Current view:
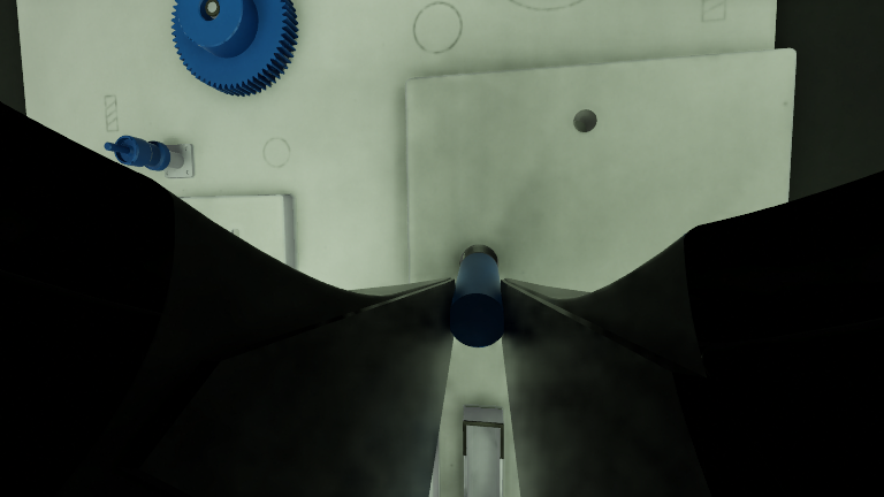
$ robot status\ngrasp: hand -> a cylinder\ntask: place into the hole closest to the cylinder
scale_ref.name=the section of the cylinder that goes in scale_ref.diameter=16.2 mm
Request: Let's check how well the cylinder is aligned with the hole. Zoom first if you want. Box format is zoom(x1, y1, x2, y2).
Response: zoom(430, 220, 550, 340)
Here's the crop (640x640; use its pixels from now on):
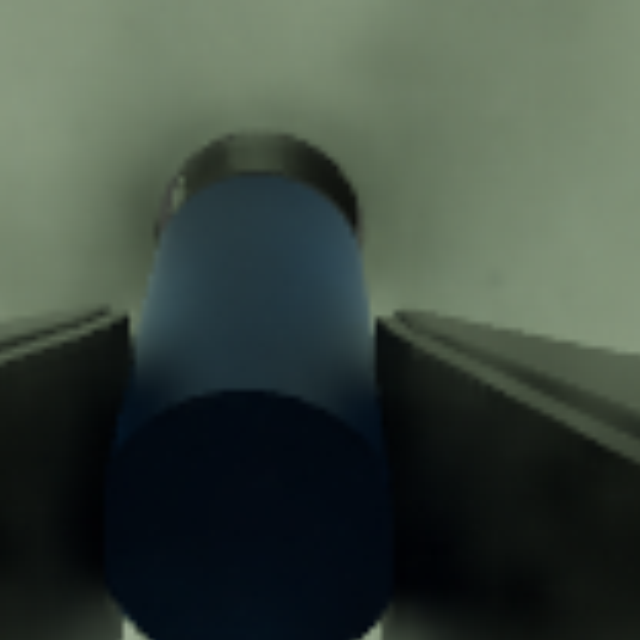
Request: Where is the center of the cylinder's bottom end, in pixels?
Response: (258, 266)
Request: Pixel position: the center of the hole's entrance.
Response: (259, 233)
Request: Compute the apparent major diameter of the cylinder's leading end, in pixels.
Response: 206 px
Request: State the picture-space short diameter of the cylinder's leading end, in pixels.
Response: 192 px
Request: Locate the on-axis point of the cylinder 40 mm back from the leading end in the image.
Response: (246, 464)
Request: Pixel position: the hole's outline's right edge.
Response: (363, 234)
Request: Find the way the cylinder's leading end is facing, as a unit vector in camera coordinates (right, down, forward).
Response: [0.13, -0.22, 0.97]
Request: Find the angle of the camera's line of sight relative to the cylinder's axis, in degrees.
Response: 16.3°
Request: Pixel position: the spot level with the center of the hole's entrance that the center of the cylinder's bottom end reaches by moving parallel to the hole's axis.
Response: (260, 257)
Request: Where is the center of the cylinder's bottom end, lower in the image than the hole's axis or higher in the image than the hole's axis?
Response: lower
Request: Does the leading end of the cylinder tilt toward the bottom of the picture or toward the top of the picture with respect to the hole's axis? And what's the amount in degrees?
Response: up, 8.9°
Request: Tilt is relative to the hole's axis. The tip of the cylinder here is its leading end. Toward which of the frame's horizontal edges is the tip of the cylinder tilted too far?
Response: Toward the top edge
